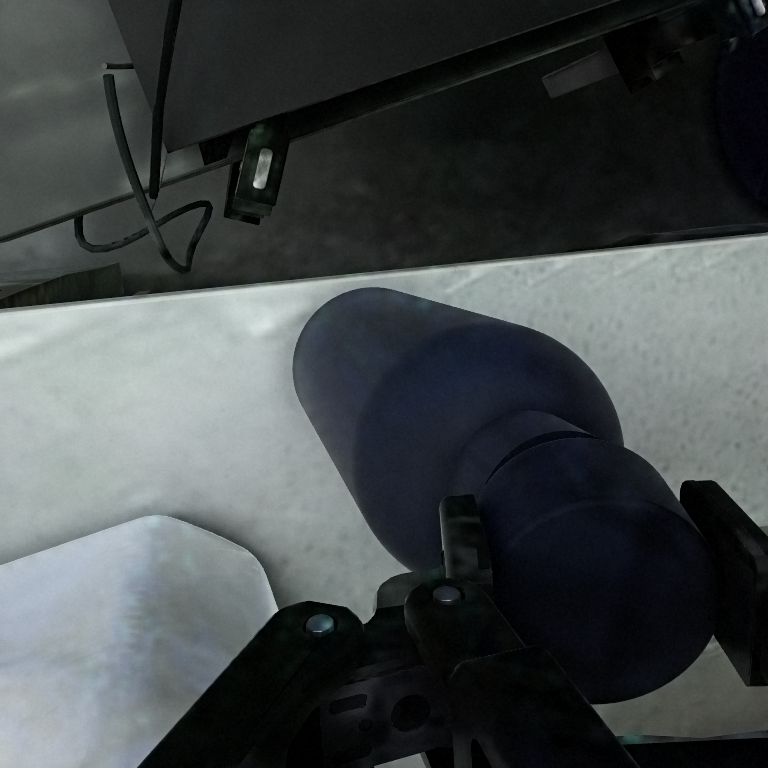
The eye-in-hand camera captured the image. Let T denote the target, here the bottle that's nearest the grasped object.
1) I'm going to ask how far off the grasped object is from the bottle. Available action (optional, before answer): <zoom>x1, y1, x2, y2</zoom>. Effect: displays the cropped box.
<zoom>420, 370, 750, 700</zoom>
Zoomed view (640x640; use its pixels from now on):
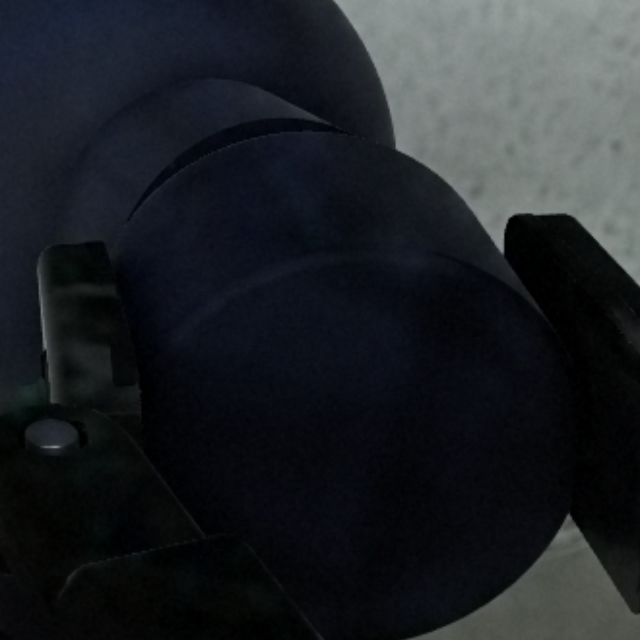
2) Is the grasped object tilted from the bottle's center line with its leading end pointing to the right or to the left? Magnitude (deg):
Right, 12°
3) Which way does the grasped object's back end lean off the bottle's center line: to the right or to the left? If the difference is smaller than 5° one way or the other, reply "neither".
Left
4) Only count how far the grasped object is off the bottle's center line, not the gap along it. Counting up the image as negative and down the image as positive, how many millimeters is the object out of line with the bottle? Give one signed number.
+1.7 mm
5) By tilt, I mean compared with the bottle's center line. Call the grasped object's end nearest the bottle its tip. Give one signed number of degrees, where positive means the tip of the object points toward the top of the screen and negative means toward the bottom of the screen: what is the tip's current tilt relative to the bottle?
9
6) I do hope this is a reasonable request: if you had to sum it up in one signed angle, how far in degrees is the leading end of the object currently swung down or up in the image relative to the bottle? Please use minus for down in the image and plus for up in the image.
+9°
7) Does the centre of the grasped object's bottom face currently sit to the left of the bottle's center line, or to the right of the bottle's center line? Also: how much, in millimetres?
Right, 0.4 mm
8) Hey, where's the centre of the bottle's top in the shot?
(270, 281)
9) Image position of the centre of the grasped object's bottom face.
(293, 312)
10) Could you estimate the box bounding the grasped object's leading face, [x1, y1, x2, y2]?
[94, 127, 495, 483]
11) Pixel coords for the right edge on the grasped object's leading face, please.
(494, 320)
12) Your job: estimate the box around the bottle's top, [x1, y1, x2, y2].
[110, 117, 423, 439]
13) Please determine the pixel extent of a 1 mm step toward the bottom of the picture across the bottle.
8.8
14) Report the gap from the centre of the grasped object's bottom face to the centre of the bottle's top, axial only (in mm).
5.5 mm
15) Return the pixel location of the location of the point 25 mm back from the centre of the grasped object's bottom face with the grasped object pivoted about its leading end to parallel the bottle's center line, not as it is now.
(407, 405)
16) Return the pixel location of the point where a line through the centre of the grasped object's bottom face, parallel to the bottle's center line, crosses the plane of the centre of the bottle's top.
(272, 296)
